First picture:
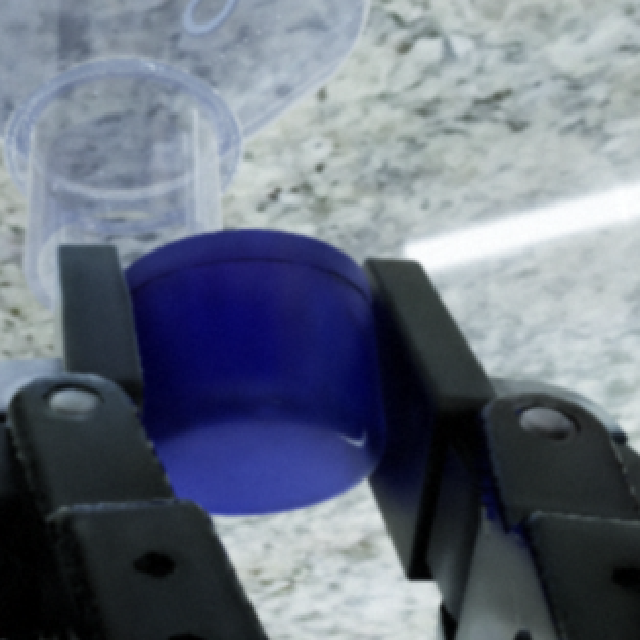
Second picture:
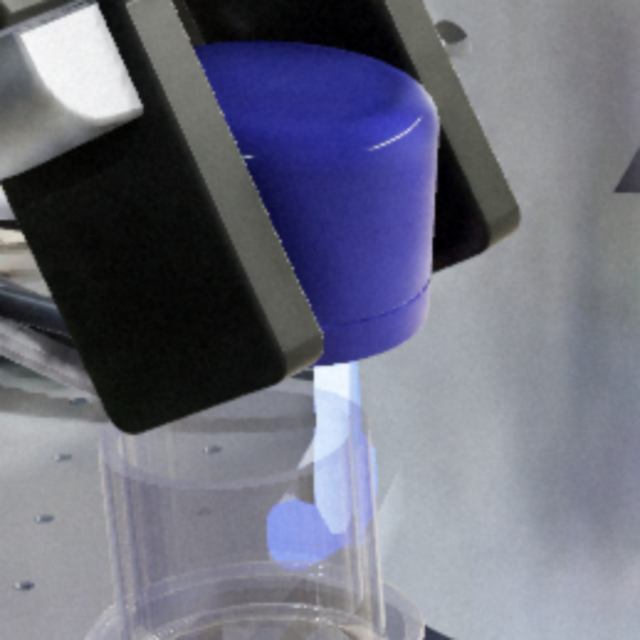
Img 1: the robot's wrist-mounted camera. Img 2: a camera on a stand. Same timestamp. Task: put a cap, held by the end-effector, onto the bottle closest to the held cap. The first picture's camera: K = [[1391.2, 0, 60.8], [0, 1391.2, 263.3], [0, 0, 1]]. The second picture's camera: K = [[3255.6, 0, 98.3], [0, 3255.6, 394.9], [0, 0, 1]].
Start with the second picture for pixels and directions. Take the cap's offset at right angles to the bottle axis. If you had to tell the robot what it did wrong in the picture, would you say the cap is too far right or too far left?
I'd say it's too far right.

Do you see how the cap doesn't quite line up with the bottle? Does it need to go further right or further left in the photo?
It needs to go further left.

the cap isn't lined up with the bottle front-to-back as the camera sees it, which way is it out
back, away from the camera

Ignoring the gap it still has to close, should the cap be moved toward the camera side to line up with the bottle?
Yes

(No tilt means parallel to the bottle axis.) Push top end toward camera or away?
away

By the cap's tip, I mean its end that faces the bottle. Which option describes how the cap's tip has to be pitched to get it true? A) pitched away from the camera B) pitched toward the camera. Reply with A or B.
B

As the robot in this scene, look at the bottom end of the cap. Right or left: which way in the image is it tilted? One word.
left

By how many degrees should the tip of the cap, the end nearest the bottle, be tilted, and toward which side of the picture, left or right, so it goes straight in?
7.3° to the right
